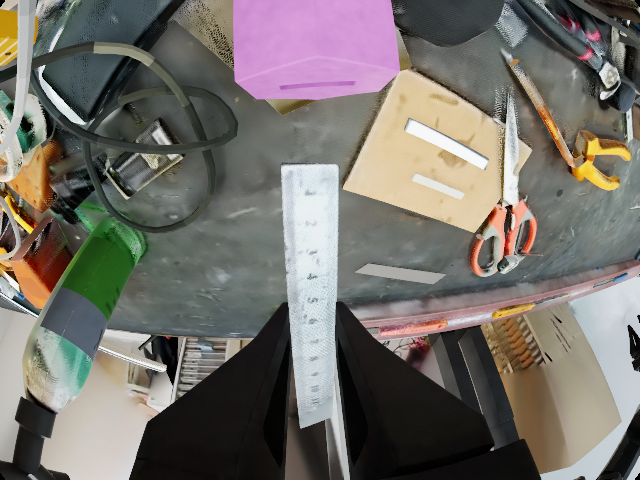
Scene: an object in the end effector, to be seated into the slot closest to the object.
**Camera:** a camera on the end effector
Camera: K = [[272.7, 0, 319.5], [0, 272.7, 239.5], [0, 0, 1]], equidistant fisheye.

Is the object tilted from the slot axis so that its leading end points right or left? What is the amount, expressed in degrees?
right, 4 deg
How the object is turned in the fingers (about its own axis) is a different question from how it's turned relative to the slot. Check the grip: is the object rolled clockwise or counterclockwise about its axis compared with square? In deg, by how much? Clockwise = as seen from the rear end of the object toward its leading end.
clockwise, 14 deg
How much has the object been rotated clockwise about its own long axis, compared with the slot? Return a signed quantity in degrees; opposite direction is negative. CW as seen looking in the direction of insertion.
16
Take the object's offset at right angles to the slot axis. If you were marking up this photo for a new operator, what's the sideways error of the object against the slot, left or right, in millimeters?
Left, 4 mm
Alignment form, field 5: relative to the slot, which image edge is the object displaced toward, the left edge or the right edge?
Left edge
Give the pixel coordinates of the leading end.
[310, 161]
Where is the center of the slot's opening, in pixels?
[317, 84]
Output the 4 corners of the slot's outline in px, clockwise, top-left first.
[278, 85], [357, 81], [354, 85], [280, 90]
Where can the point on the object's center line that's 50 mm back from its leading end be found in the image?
[312, 298]
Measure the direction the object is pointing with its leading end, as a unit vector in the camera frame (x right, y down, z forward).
[0.00, -0.95, -0.31]
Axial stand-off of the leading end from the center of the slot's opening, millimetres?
26 mm
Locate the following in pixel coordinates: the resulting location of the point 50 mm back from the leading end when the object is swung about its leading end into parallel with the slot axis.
[320, 297]
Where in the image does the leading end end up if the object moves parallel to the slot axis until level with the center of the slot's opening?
[305, 85]
